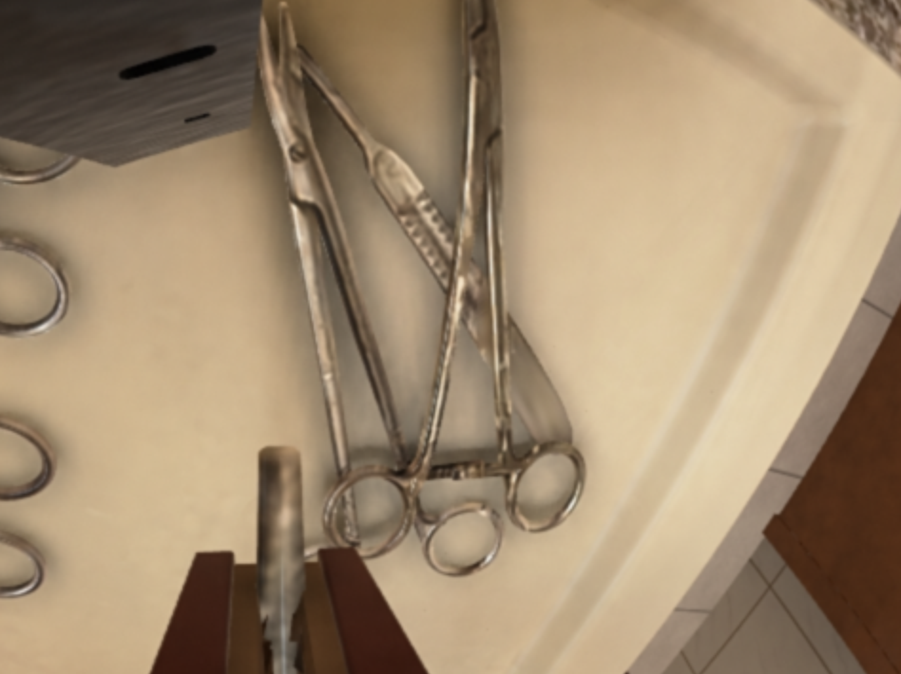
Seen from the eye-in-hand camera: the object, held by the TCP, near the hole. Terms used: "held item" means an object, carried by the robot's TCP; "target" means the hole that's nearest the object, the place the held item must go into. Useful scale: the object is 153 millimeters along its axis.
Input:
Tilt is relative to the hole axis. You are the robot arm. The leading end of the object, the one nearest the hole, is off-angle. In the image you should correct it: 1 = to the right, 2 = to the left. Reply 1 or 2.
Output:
2
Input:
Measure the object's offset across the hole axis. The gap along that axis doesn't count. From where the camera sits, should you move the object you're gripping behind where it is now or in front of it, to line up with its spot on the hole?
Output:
Behind
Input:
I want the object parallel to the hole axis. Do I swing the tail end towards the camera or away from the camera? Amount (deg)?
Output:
Towards, 7°
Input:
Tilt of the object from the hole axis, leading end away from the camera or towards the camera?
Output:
Towards
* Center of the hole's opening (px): (167, 62)
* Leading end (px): (279, 447)
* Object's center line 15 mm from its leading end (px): (281, 613)
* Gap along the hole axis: 29 mm
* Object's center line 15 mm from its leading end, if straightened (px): (326, 617)
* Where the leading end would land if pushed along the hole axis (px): (166, 55)
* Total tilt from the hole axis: 15°
